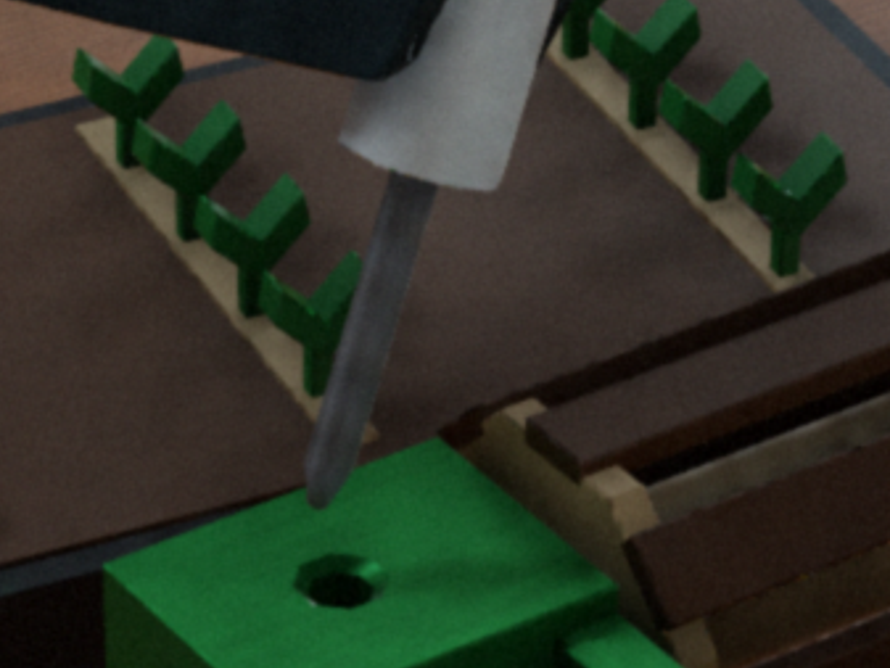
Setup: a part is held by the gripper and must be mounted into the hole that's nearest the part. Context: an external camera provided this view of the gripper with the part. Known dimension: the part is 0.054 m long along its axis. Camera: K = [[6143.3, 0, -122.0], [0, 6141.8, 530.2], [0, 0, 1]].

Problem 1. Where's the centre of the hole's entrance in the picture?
(340, 581)
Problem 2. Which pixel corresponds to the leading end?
(316, 507)
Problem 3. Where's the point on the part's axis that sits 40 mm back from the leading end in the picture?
(445, 74)
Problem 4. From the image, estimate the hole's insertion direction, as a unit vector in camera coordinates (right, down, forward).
[0.04, 0.82, 0.58]
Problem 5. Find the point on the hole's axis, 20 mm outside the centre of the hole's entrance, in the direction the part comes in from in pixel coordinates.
(341, 392)
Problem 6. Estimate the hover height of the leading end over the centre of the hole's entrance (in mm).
6.6 mm
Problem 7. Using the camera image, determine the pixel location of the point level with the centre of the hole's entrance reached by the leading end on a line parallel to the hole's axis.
(316, 569)
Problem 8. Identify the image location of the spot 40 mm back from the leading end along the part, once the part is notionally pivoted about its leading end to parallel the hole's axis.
(315, 115)
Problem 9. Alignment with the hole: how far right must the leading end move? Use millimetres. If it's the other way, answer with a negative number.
2.2
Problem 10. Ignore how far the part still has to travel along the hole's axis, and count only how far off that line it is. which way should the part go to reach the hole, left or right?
right
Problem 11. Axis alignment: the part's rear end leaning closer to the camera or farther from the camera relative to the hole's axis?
Farther
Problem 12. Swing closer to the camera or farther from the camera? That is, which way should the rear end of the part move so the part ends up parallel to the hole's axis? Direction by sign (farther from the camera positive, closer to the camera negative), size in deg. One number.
-20
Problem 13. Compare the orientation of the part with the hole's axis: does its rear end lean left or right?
Right
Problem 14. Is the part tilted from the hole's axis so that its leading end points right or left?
Left
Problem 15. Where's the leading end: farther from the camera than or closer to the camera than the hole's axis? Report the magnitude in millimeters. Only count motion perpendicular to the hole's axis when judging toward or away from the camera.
Farther, 1.8 mm
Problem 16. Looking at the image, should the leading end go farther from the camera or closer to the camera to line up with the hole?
Closer
